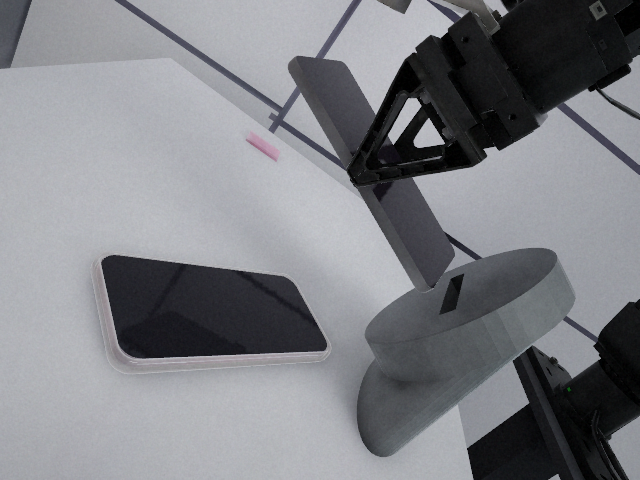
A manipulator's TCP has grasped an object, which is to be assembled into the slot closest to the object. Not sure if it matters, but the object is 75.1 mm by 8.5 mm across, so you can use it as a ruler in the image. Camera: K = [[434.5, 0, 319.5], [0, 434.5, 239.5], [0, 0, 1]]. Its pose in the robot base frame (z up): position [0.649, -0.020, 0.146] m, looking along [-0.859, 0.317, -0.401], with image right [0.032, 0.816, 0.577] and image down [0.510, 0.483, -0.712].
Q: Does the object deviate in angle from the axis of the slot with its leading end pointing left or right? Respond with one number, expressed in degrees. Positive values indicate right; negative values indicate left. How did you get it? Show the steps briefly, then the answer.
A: Leading end at (440, 273)
50 mm back along its center line: (403, 210)
If it were straight, that would be at (407, 208)
The difference has a component of 4.5 px left
At about 1.5 px/mm, that's 4.5 / 1.5 = 3.0 mm
Its tail end leans asin(3.0 / 50) = 3° that way, so its leading end points right
Answer: 3
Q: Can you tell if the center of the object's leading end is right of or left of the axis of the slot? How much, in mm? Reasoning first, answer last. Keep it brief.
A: Leading end at (440, 273), slot at (452, 291)
Gap along the axis ≈ 14.7 mm
Pushed straight in, it lands at (449, 292)
Its miss has a component of 3.1 px left
Scale that way ≈ 1.5 px/mm
Offset = 3.1 / 1.5 = 2.1 mm
Answer: left, 2.1 mm
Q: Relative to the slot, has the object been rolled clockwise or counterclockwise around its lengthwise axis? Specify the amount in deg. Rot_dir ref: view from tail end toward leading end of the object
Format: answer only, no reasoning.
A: clockwise, 8°
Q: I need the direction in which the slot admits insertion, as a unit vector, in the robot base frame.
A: [0.45, 0.81, -0.38]
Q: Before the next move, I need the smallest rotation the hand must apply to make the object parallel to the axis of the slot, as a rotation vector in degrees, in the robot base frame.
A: [-3, 1, -1]
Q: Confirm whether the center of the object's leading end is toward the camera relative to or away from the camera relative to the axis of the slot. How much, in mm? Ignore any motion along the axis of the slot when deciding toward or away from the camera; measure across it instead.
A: Can't tell exactly from this view: somewhere between 4.0 mm toward and 7.0 mm away. I'd look again from closer, or from another side.
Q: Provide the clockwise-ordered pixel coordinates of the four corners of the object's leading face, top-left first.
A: (446, 259), (456, 255), (432, 291), (421, 296)
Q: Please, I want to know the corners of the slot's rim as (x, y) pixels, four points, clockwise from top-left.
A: (450, 278), (464, 273), (455, 309), (438, 315)
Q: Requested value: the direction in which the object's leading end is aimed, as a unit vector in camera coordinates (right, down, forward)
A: [0.51, 0.86, 0.01]
